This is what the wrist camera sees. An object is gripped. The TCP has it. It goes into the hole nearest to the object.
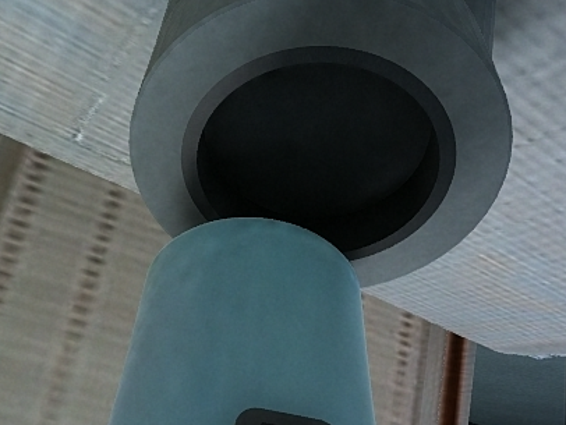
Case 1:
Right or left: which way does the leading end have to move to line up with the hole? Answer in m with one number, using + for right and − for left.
0.0183
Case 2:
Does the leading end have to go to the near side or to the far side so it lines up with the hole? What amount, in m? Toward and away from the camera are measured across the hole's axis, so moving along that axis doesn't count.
0.0331 m to the near side
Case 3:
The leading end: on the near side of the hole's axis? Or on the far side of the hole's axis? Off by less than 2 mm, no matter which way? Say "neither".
far side
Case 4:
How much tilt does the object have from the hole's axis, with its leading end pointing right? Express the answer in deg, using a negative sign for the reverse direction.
-1
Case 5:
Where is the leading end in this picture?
[253, 290]
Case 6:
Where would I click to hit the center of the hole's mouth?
[316, 171]
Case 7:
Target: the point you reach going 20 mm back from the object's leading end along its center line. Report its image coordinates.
[249, 340]
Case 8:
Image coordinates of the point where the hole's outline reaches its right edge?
[437, 176]
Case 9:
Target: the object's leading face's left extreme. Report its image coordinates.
[150, 287]
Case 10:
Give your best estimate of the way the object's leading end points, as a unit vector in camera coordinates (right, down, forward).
[0.04, -0.70, 0.72]
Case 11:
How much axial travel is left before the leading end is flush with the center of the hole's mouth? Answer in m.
0.0212 m
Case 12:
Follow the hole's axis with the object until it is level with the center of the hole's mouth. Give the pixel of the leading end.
[257, 244]
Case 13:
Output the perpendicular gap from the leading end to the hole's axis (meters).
0.0378
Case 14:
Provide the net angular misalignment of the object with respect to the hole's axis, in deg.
1
